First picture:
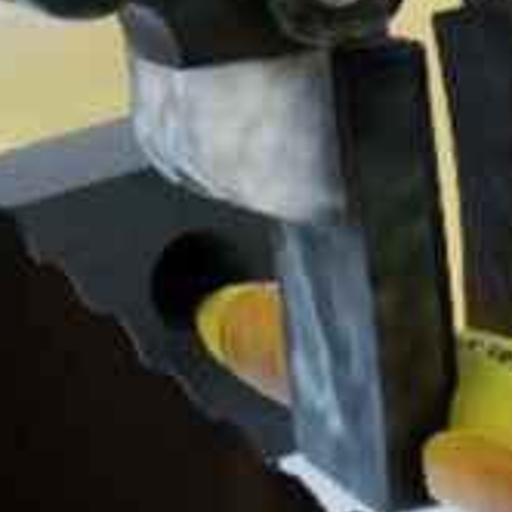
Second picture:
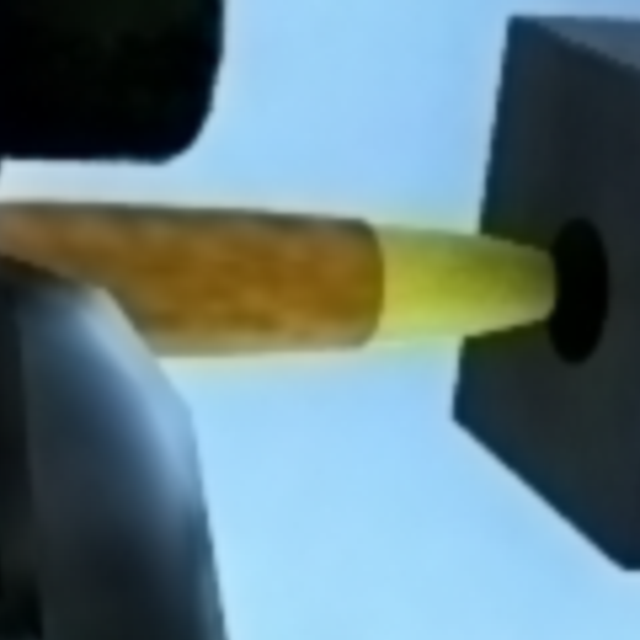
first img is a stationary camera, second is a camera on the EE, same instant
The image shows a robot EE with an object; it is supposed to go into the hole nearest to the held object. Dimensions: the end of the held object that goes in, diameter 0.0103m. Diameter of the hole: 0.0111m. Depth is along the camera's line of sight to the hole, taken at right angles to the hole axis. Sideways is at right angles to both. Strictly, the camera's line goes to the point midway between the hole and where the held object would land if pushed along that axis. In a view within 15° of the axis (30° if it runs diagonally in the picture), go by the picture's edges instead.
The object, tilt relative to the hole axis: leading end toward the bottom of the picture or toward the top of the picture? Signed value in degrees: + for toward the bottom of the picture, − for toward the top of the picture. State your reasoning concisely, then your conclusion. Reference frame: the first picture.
Leading end at (219, 317)
50 mm back along its center line: (399, 377)
If it were straight, that would be at (390, 392)
The difference has a component of 16.3 px toward the top of the picture
At about 11.57 px/mm, that's 16.3 / 11.57 = 1.4 mm
Its rear end leans asin(1.4 / 50) = 2° that way, so its leading end points toward the bottom of the picture
Final answer: 2
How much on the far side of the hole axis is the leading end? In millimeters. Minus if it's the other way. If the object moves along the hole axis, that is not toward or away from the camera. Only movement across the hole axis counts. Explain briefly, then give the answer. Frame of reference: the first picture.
The first picture: leading end at (219, 317), hole at (203, 284)
The second picture: leading end at (547, 284), hole at (575, 290)
Let g be the gap along the axis, d the offset away from the first picture's camera, and s the offset downward in the first picture
s ≈ 2.5 mm
In the first picture it looks 2.7 mm out along the axis: 0.32 g + 0.95 d - 0.01 s = 2.7
In the second picture it looks 2.0 mm out along the axis: 0.91 g + 0.33 d + 0.24 s = 2.0
Solving: g = 0.6 mm, d = 2.7 mm
Final answer: 2.7
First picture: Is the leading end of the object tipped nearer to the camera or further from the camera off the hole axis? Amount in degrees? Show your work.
If it were straight, the object would be seen about 19° from end-on
It's seen about 19° from end-on
Its rear end leans 19 - 19 = 0°
Final answer: 0°
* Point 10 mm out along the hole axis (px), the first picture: (233, 296)
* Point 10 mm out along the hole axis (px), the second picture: (445, 287)
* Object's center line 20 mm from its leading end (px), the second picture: (292, 283)
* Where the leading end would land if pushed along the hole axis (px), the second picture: (555, 285)
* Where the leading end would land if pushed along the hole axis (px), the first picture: (217, 317)
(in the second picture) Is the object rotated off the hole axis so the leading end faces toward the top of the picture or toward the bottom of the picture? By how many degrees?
Up, 1°
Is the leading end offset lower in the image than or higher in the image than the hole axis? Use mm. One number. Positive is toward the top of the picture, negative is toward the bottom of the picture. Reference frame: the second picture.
0.4
